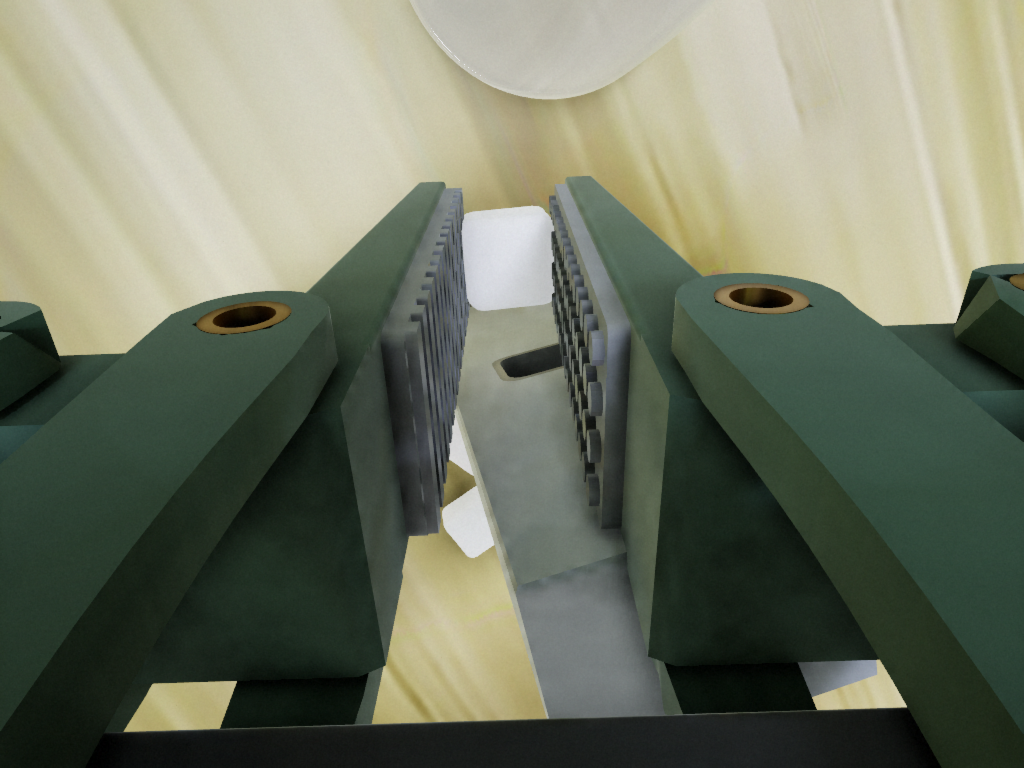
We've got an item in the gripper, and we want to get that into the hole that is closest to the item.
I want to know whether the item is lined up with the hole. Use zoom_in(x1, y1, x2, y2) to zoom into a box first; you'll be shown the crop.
zoom_in(390, 160, 710, 480)
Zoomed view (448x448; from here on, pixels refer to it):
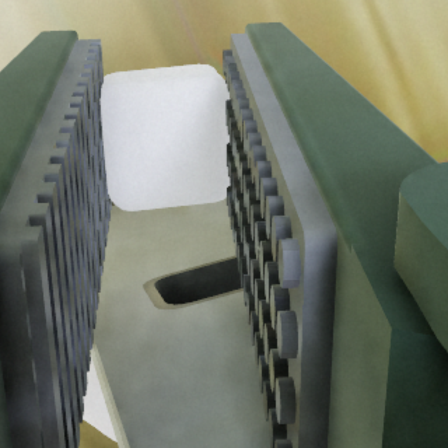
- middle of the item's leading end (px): (170, 197)
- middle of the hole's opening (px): (223, 276)
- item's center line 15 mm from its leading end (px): (160, 82)
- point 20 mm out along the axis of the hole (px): (192, 132)
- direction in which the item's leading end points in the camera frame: [0.08, 0.91, 0.41]
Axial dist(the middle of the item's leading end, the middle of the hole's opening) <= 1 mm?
no
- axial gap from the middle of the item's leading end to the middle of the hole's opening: 0.013 m
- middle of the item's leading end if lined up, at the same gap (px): (204, 187)
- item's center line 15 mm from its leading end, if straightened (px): (143, 83)
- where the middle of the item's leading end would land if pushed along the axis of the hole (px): (191, 287)
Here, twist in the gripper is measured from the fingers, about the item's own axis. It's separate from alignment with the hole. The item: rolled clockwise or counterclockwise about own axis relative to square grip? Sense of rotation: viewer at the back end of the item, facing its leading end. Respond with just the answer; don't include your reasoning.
counterclockwise
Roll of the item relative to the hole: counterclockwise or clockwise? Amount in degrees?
clockwise, 5.3°
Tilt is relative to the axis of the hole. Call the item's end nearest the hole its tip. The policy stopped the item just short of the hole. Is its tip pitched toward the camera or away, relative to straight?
Its tip is pitched away from the camera.
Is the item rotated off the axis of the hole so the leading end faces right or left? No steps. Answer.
left
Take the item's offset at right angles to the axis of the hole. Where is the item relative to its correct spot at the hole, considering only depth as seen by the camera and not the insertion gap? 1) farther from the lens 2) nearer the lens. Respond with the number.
2
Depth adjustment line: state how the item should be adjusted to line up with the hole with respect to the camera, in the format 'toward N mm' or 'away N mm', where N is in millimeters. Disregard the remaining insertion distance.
away 2 mm
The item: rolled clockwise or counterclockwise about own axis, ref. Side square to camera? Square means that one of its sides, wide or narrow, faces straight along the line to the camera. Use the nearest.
counterclockwise
